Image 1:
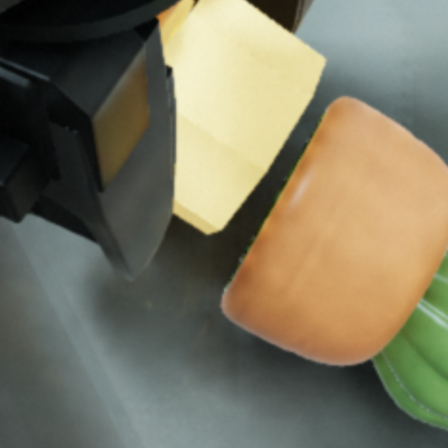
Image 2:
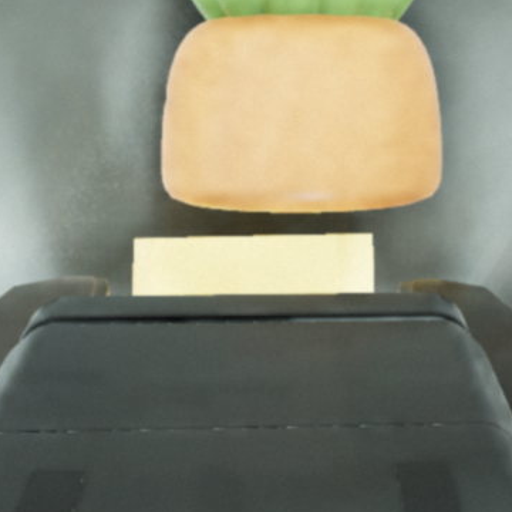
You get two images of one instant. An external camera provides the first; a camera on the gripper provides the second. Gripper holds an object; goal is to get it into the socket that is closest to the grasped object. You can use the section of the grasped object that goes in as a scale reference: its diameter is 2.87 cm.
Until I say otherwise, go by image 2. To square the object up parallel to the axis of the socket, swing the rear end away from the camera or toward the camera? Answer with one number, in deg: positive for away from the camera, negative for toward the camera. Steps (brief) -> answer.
Leading end at [253, 235]
10 mm back along its center line: [253, 315]
If it were straight, that would be at [253, 314]
The difference has a component of 2.6 px toward the camera
At about 1.8 px/mm, that's 2.6 / 1.8 = 1.4 mm
Its rear end leans asin(1.4 / 10) = 8° that way, so its leading end points away from the camera
So: 8
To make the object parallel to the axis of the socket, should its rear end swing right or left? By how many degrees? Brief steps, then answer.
Leading end at [253, 235]
10 mm back along its center line: [253, 315]
If it were straight, that would be at [253, 314]
The difference has a component of 1.0 px right
At about 7.84 px/mm, that's 1.0 / 7.84 = 0.1 mm
Its rear end leans asin(0.1 / 10) = 1° that way, so its leading end points left
So: Left, 1°
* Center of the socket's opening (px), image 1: [275, 201]
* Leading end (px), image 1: [265, 150]
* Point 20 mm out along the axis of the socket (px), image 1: [152, 130]
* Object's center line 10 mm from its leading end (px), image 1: [207, 111]
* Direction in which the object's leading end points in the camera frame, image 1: [0.82, 0.52, 0.23]
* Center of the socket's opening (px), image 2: [302, 196]
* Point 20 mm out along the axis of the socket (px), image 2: [302, 353]
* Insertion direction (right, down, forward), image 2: [-0.01, -1.00, 0.08]
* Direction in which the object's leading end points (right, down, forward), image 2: [-0.03, -0.98, 0.22]
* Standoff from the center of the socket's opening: 4.8 mm
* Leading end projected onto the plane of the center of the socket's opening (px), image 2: [253, 197]
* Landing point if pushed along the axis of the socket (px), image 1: [294, 166]
